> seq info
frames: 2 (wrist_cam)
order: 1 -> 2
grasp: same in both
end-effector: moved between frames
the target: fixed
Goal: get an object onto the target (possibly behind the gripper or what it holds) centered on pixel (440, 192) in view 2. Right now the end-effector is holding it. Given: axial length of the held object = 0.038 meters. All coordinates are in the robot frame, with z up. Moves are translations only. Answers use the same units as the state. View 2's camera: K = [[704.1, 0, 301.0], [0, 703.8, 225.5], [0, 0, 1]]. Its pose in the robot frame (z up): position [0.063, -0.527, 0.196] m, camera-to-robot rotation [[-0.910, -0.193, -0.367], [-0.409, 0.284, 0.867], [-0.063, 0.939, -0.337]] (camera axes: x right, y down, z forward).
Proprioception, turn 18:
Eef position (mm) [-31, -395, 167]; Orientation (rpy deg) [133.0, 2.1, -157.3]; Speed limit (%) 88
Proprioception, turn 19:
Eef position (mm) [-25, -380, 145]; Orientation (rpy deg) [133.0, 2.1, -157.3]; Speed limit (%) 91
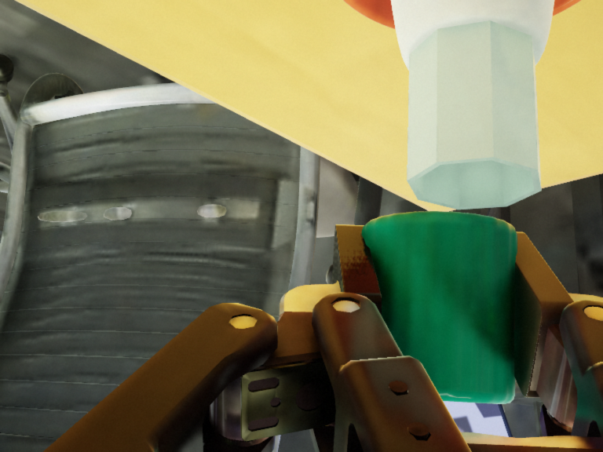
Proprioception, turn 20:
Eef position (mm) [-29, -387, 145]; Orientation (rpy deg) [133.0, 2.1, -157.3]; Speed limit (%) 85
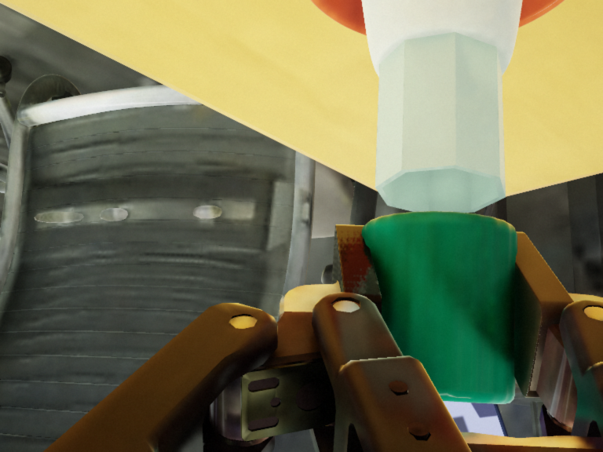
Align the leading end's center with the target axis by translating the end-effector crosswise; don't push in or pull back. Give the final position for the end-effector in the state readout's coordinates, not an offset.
[-26, -392, 145]
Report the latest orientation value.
[133.0, 2.1, -157.3]
